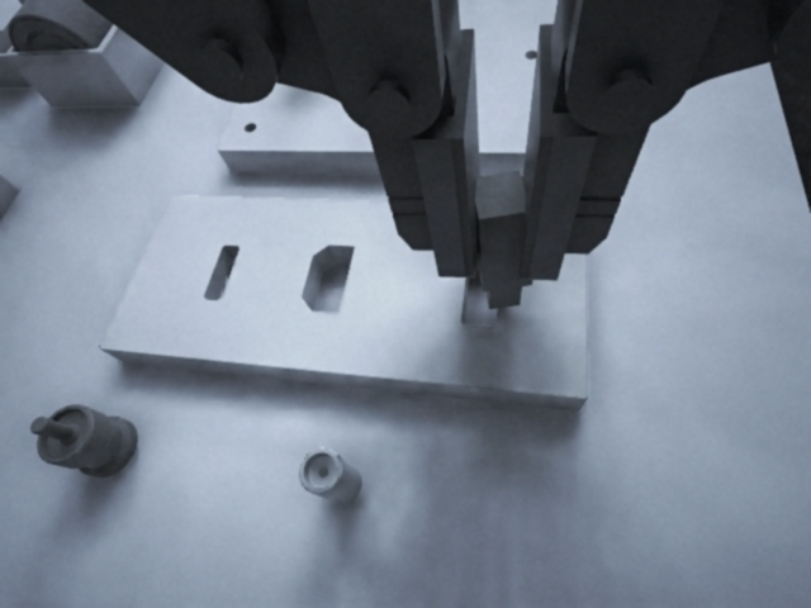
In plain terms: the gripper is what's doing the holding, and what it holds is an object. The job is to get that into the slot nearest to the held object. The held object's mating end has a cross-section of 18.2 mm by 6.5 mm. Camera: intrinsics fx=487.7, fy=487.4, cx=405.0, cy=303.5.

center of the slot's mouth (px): (481, 286)
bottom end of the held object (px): (497, 271)
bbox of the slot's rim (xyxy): [460, 249, 501, 326]
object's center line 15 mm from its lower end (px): (498, 230)
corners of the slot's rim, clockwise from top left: (469, 249), (501, 251), (496, 326), (460, 323)
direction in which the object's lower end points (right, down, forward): [0.15, 0.47, 0.87]
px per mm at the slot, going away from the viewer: 3.8
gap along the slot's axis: 3.9 mm
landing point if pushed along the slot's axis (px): (496, 280)
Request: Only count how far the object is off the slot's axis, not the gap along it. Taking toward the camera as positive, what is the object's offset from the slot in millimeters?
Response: -1.6 mm
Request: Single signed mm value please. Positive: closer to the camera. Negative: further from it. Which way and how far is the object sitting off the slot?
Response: -1.6
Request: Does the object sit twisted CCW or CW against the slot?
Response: It sits twisted 14° CCW.
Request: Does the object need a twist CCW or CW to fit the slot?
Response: It needs a 14° twist CW.
